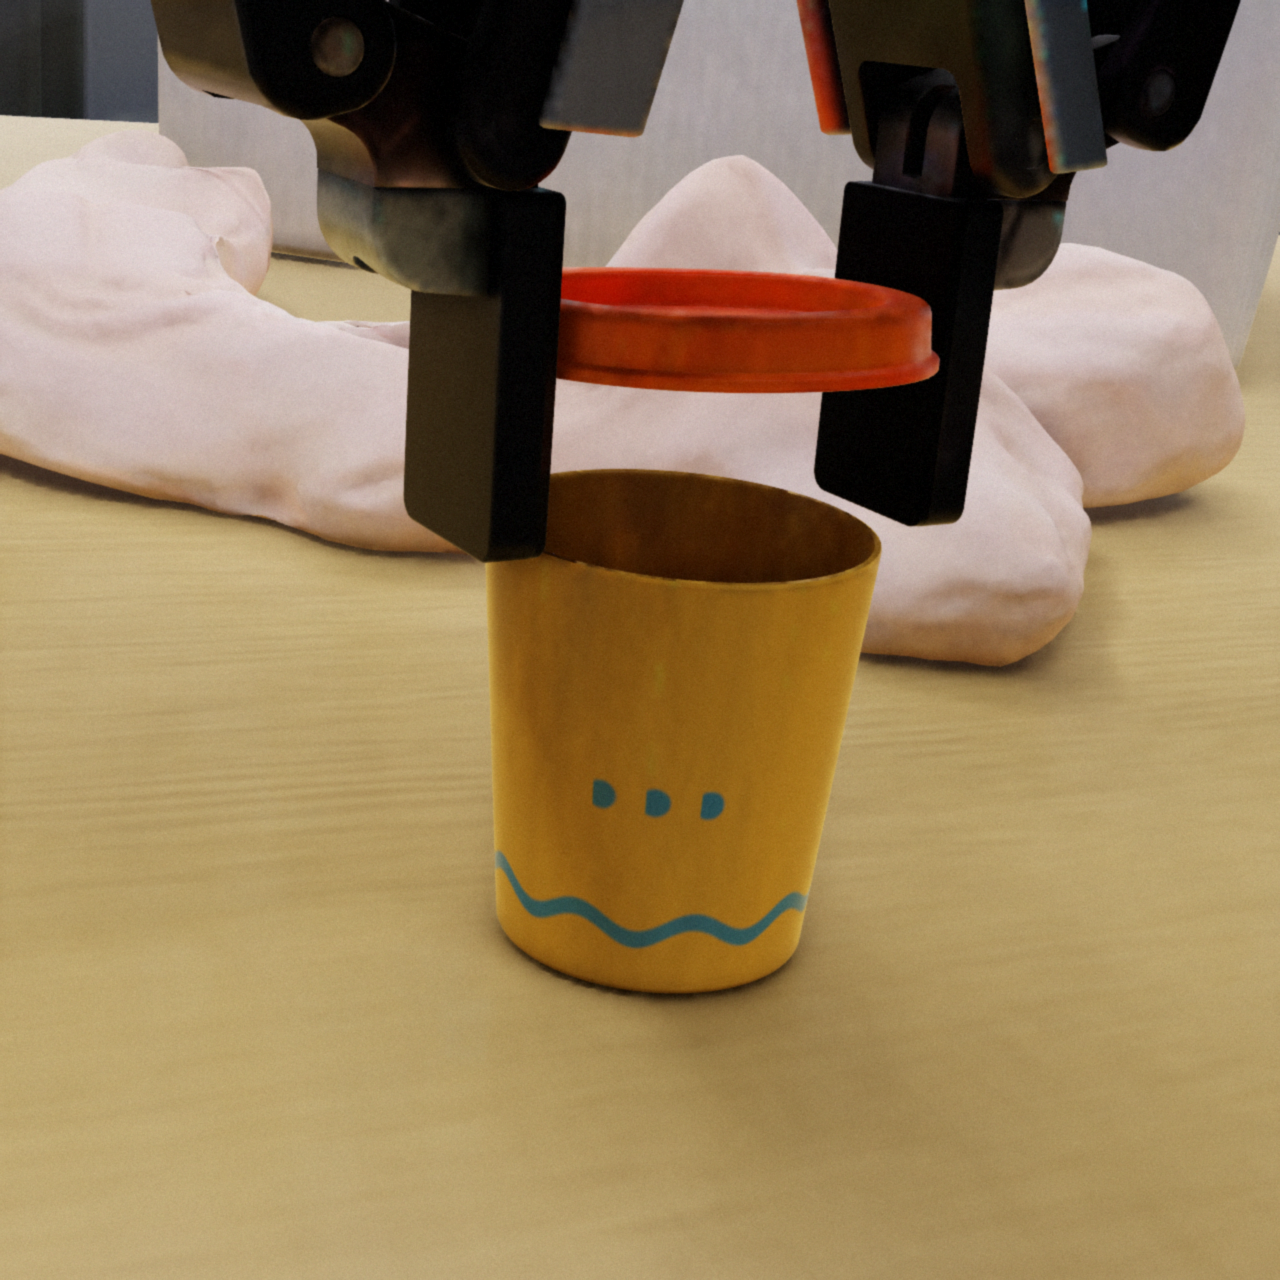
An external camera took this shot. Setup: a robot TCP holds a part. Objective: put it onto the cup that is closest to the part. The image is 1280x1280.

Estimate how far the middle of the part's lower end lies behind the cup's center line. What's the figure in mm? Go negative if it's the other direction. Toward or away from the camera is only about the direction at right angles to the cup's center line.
0.3
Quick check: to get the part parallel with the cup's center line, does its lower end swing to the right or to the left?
left
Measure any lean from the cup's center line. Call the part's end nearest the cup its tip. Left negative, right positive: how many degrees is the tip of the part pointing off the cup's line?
4°
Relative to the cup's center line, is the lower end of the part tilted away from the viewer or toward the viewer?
toward
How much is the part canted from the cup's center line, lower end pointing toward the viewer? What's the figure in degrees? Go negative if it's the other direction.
3
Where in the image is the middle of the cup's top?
[684, 522]
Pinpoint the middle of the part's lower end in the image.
[700, 359]
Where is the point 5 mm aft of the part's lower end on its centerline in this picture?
[702, 314]
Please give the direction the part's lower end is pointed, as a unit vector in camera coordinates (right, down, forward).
[-0.03, 0.96, 0.29]
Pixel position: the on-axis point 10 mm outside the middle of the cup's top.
[693, 438]
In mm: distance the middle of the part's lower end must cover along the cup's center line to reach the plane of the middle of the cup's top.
19.1 mm
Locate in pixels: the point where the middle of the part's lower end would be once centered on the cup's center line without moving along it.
[701, 360]
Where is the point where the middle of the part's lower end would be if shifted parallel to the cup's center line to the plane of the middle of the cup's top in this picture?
[683, 521]
